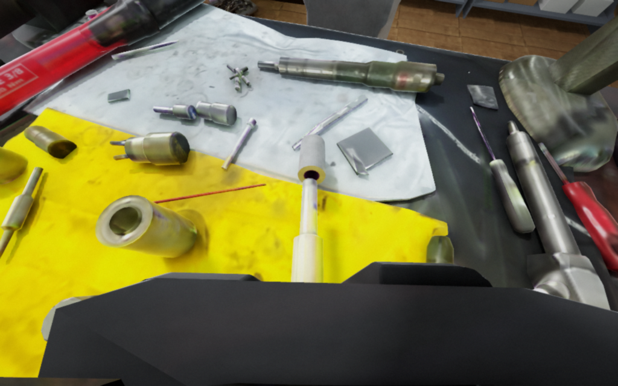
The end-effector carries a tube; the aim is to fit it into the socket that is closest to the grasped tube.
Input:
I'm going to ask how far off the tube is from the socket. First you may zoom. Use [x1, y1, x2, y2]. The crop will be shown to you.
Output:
[260, 130, 360, 230]
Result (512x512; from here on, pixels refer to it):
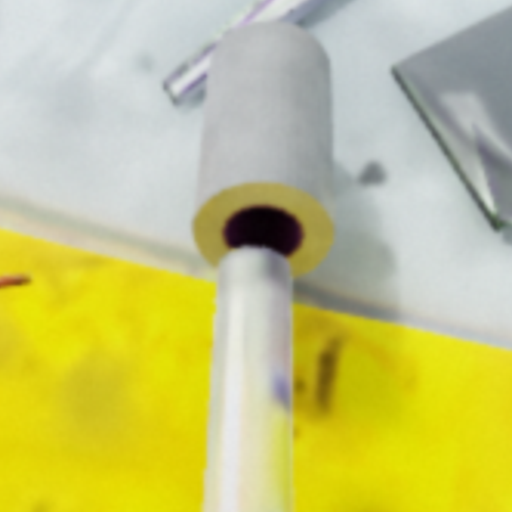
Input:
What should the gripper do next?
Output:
Tilt the tube's back end 9° nearer to the camera, pivoting on its leading end. Shift the tube 1.1 mm to the right and 5.0 mm further from the camera. Then slide it straight in.
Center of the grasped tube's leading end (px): [254, 264]
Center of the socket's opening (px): [263, 234]
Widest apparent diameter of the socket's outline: 75 px
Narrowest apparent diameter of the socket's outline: 53 px
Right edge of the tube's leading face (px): [291, 265]
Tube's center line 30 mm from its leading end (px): [248, 472]
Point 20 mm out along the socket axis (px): [258, 341]
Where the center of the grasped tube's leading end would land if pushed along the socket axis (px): [256, 209]
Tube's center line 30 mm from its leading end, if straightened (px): [245, 453]
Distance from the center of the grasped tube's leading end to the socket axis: 5.1 mm
